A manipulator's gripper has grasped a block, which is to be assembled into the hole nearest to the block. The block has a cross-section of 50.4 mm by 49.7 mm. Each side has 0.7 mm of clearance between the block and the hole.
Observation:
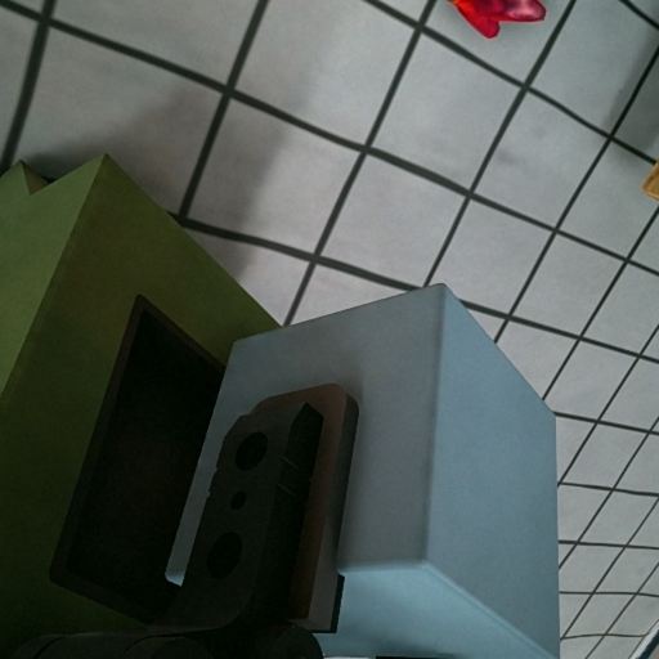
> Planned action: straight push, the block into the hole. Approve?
No. Swing the block's tail end 4.6 degrees toward the top of the picture and 6.6 degrees away from the viewer, pivoting on its leading end. Move the block 6.3 mm toward the top of the picture and 17.6 mm toward the viewer. Then push it straight in.

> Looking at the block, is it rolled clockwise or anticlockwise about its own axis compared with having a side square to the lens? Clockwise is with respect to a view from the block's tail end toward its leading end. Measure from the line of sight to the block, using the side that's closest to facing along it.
Clockwise
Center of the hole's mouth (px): [204, 485]
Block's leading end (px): [280, 499]
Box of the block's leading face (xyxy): [158, 339, 360, 657]
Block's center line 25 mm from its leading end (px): [380, 488]
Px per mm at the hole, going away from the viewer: 3.3
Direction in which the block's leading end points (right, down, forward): [-0.80, 0.22, 0.55]
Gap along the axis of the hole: 4.6 mm
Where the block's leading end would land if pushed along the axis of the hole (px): [262, 503]
